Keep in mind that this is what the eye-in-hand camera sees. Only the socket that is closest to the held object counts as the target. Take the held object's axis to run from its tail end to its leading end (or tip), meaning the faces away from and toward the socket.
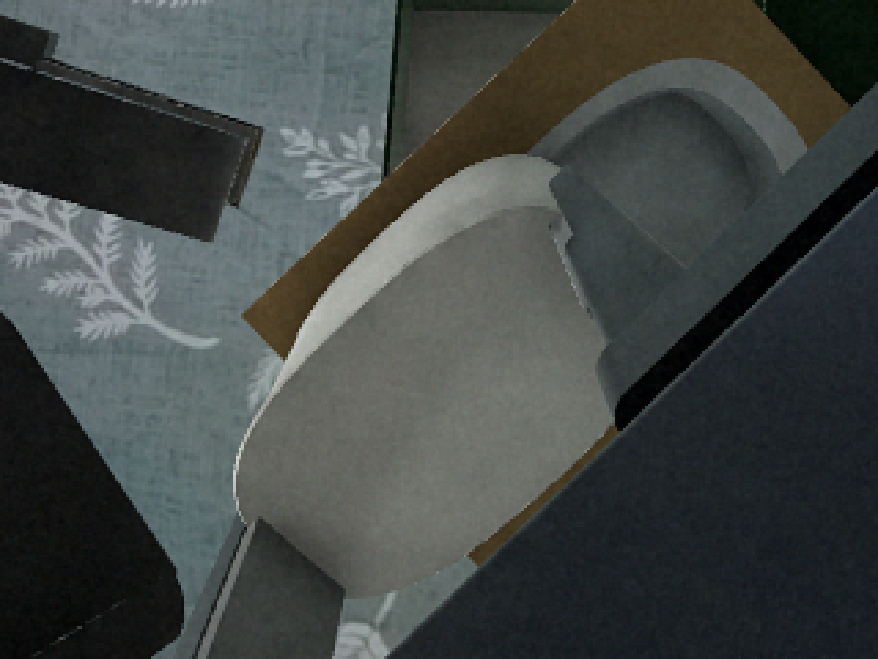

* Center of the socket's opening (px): [609, 257]
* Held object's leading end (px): [448, 307]
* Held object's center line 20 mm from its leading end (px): [445, 348]

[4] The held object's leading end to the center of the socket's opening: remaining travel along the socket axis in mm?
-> Unclear when looking along the axis: probably 0 to 18 mm. A look from the side would settle it.
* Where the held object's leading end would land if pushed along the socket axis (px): [448, 301]

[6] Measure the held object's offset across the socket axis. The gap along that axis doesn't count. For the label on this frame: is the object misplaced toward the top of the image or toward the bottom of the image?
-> Bottom

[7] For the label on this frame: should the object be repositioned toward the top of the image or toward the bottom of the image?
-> Top

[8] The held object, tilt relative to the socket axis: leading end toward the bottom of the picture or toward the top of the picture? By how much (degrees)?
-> 6° up

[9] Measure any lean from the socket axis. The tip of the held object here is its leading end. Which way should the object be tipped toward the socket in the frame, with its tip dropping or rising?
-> dropping
